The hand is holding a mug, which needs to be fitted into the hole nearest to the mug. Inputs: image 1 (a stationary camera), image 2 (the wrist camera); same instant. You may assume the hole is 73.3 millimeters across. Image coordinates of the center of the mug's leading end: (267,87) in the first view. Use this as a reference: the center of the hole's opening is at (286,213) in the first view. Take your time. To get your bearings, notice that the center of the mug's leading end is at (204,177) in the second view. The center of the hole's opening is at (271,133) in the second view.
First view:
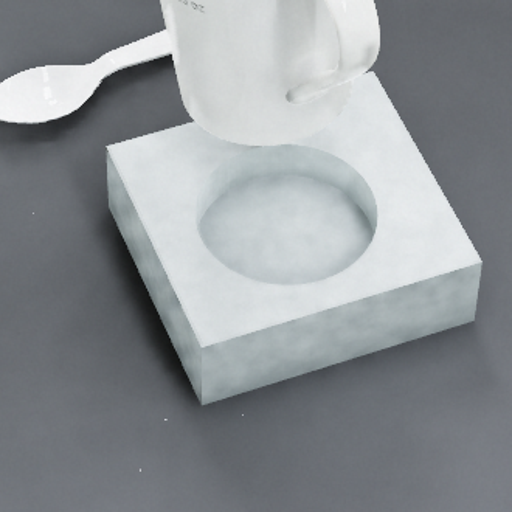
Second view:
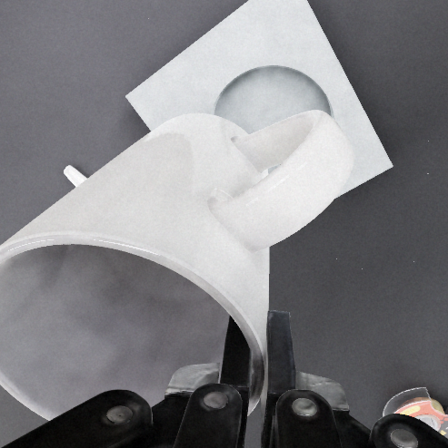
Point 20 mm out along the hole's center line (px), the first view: (287,180)
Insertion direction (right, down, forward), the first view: [-0.02, 0.62, 0.79]
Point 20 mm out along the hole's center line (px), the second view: (270,141)
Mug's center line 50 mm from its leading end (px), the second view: (181,223)
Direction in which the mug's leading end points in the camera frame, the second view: [0.13, -0.54, 0.83]
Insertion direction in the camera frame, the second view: [0.08, -0.47, 0.88]
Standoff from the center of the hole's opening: 33.8 mm
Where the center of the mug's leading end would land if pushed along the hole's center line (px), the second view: (213,159)
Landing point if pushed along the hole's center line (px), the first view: (265,142)
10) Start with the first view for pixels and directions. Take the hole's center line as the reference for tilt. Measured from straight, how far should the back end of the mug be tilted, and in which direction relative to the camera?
4°, toward the camera
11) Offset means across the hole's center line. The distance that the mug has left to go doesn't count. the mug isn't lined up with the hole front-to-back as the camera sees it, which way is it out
back, away from the camera
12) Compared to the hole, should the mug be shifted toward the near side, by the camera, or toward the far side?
Toward the near side, 37.0 mm.
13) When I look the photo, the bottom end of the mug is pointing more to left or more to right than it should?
right
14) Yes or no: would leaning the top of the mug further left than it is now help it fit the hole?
no
